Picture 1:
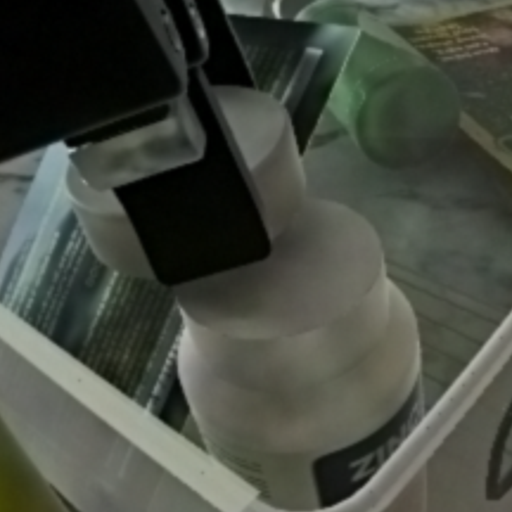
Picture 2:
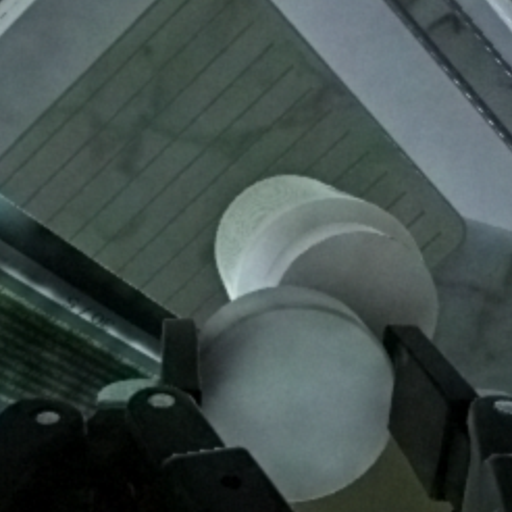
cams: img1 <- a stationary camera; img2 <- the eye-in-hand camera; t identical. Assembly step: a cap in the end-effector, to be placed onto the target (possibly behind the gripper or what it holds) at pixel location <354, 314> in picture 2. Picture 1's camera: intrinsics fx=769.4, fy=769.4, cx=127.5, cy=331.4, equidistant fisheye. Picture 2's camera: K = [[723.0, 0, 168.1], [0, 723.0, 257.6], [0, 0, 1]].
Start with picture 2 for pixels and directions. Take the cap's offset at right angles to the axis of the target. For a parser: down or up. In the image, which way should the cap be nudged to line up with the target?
up

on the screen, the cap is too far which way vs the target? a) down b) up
a

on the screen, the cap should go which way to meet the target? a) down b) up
b

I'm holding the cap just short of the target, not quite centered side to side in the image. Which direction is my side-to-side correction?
Rightward.
